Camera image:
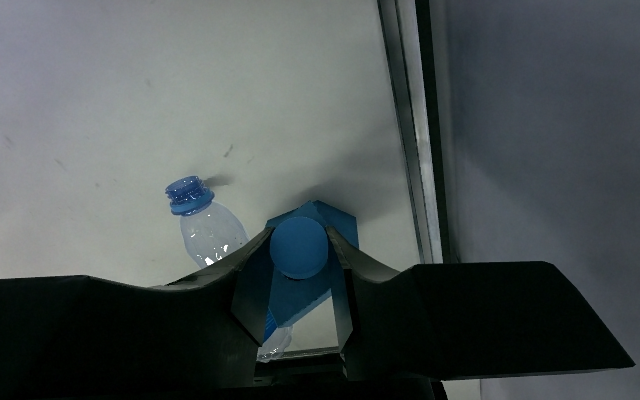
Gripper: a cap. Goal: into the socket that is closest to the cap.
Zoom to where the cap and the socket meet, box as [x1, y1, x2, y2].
[240, 200, 360, 320]
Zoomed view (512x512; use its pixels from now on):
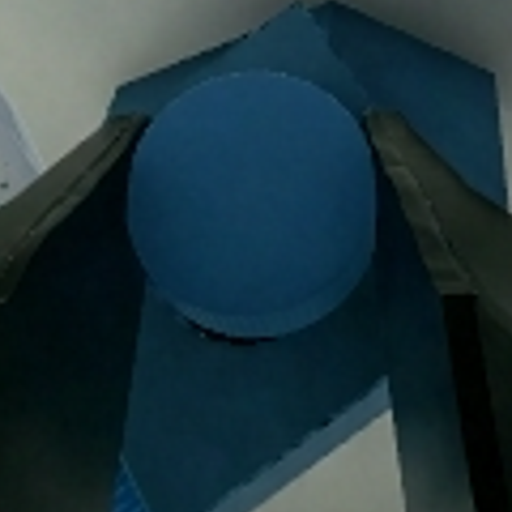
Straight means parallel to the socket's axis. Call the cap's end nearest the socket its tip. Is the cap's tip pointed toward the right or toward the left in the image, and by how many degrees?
Toward the left, 11°
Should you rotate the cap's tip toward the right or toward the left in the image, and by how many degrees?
Toward the right, 11°
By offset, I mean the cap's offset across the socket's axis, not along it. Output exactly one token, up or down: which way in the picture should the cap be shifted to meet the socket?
up
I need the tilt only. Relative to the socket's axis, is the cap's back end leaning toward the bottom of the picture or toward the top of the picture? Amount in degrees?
Up, 3 deg
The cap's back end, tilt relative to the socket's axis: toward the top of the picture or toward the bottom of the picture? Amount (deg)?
Up, 3 deg
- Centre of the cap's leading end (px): [259, 213]
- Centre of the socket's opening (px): [249, 223]
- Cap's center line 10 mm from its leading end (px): [251, 189]
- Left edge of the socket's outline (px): [141, 228]
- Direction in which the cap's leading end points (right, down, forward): [0.03, 0.49, 0.87]
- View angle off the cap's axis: 18 deg
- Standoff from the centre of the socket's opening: 22.1 mm
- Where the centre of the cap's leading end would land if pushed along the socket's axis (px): [300, 247]
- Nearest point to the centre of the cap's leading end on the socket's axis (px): [203, 186]
